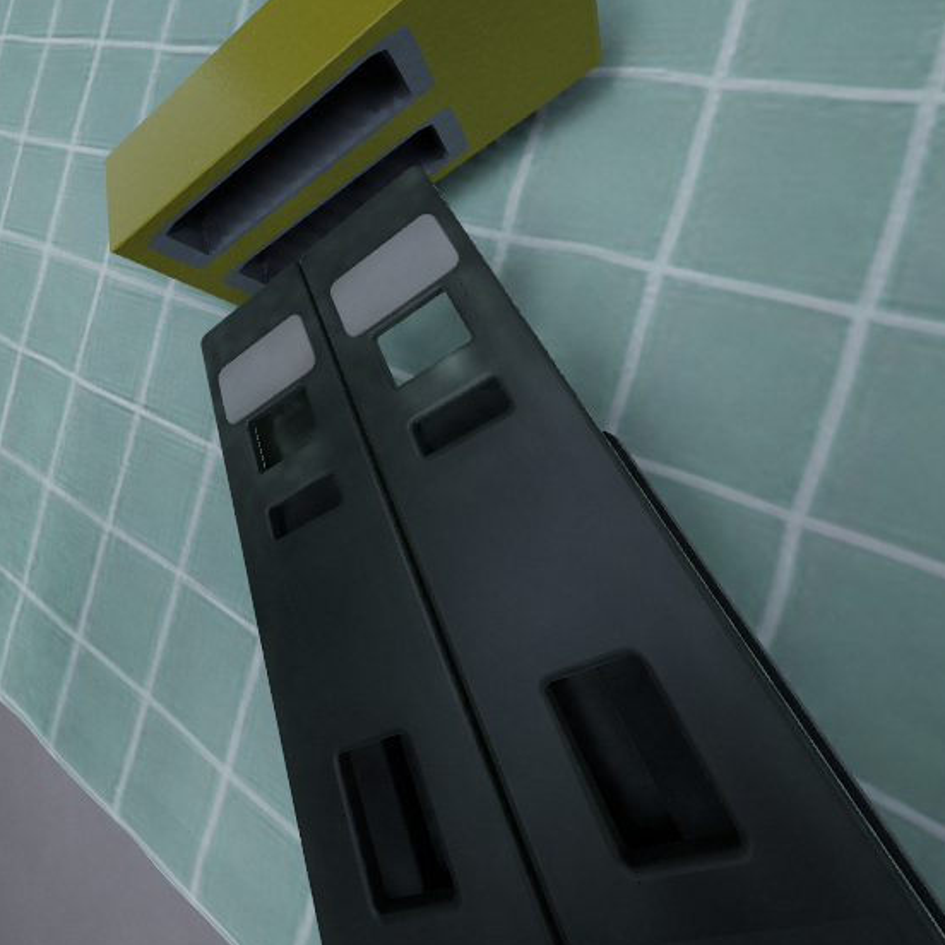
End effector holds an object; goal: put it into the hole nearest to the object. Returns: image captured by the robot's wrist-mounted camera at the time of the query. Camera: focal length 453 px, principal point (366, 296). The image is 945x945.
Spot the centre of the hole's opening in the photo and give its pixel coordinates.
(284, 166)
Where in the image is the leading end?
(311, 266)
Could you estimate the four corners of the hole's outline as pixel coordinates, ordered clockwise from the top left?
(162, 232), (384, 44), (414, 95), (210, 257)
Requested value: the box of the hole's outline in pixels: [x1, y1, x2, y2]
[162, 44, 414, 257]
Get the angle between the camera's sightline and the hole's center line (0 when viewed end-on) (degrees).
40
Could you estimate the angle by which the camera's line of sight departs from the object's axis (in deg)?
52
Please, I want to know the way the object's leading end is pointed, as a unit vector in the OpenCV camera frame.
[-0.36, -0.77, 0.52]
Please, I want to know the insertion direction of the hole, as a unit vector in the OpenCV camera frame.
[-0.34, -0.78, 0.53]
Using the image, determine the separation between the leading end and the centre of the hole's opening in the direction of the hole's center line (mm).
22.9
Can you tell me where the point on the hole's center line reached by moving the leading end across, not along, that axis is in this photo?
(313, 240)
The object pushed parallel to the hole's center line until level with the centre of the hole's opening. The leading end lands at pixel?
(284, 193)
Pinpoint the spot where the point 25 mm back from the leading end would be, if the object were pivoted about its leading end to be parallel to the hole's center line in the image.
(349, 370)
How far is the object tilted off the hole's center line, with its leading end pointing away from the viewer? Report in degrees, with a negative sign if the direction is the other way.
0
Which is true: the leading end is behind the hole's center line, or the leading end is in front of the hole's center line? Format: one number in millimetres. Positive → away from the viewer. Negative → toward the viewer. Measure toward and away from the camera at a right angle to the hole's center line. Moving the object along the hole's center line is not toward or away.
7.4
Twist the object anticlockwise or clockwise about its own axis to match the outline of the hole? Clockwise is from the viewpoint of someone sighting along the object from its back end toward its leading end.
Clockwise
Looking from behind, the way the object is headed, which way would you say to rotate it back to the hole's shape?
Clockwise.
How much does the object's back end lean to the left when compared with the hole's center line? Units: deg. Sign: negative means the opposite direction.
-1
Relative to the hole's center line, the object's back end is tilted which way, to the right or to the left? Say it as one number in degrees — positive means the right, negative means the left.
1
